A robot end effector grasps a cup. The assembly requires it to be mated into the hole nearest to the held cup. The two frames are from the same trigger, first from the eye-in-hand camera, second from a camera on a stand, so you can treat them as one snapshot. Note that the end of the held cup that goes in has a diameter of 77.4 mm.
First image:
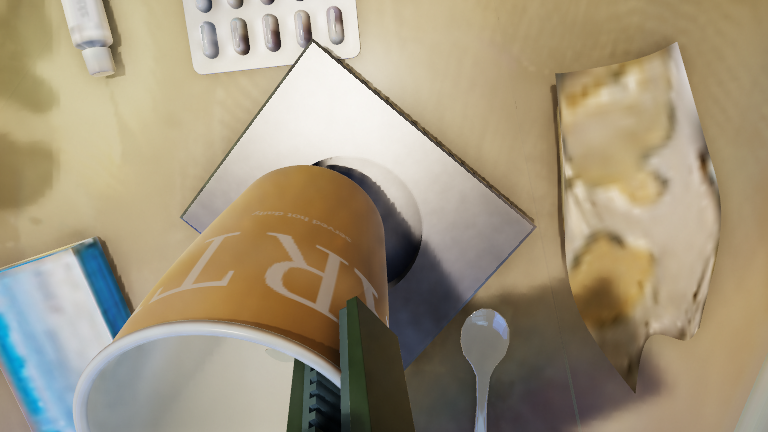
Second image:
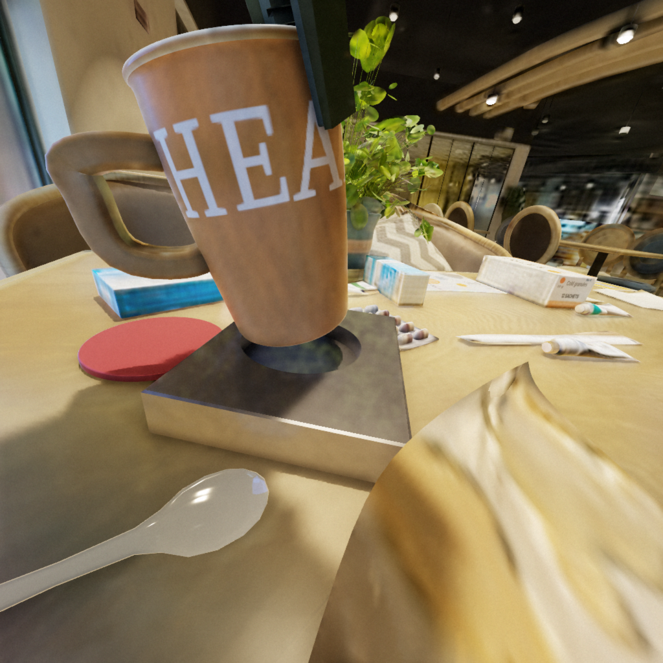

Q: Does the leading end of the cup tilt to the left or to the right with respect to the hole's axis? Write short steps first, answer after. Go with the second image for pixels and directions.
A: Leading end at [294, 315]
50 mm back along its center line: [277, 243]
If it were straight, that would be at [298, 240]
The difference has a component of 20.9 px to the left
At about 1.67 px/mm, that's 20.9 / 1.67 = 12.5 mm
Its rear end leans asin(12.5 / 50) = 14° that way, so its leading end points to the right
So: right
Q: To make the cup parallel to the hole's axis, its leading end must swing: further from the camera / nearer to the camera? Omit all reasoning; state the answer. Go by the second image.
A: nearer
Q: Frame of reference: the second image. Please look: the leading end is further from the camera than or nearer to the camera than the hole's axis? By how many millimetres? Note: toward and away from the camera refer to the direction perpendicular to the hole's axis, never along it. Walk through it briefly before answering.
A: The second image: leading end at [294, 315], hole at [302, 340]
The first image: leading end at [310, 232], hole at [347, 230]
Let g be the gap along the axis, d the offset away from the second image's camera, and s the offset to the right in the second image
s ≈ -6.7 mm
In the second image it looks 16.5 mm out along the axis: 0.89 g + 0.45 d + 0.01 s = 16.5
In the first image it looks -15.6 mm across the axis (right is positive): -0.99 d - 0.12 s = -15.6
Solving: g = 10.2 mm, d = 16.6 mm
So: 16.6 mm further
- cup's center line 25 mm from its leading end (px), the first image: [300, 258]
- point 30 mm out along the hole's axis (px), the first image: [339, 244]
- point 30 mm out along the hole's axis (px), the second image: [306, 296]
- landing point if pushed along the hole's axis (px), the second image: [293, 328]
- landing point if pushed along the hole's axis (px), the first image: [314, 227]
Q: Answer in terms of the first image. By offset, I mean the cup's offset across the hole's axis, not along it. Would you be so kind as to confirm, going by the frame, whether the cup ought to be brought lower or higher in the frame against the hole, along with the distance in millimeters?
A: Lower, 1.0 mm
